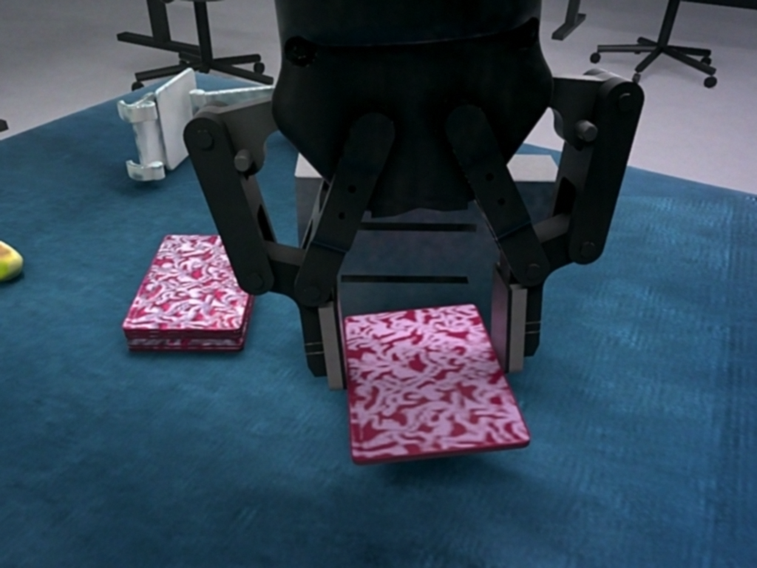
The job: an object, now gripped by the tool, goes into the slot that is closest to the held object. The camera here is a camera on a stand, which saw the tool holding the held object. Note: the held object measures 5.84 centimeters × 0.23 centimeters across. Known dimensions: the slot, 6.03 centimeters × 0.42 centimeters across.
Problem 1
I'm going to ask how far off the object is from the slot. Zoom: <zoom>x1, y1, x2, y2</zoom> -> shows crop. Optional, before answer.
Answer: <zoom>310, 200, 630, 520</zoom>
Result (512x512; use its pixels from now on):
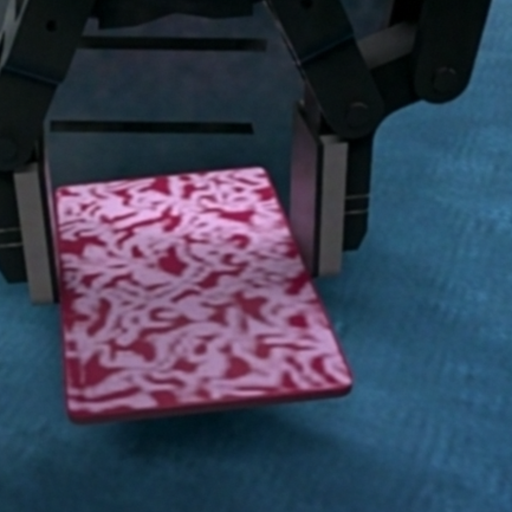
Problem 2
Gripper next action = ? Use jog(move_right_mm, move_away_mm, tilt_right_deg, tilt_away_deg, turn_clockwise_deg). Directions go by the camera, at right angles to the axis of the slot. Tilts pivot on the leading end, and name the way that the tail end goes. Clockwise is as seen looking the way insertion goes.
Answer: jog(-0.5, -2.9, -4, 7, 5)
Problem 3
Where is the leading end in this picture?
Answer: (159, 180)
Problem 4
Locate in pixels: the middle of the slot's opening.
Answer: (152, 127)
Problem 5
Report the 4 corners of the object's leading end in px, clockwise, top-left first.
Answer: (57, 186), (261, 166), (261, 173), (57, 193)
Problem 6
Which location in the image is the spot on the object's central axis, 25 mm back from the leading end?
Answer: (171, 230)
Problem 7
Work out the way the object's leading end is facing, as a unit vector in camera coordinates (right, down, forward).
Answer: [-0.07, -0.47, 0.88]
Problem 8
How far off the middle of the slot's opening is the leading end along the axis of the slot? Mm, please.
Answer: 21.3 mm
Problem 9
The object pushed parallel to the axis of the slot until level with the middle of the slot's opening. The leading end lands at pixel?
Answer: (155, 135)
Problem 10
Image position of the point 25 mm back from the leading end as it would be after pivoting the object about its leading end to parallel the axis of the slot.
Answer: (166, 240)
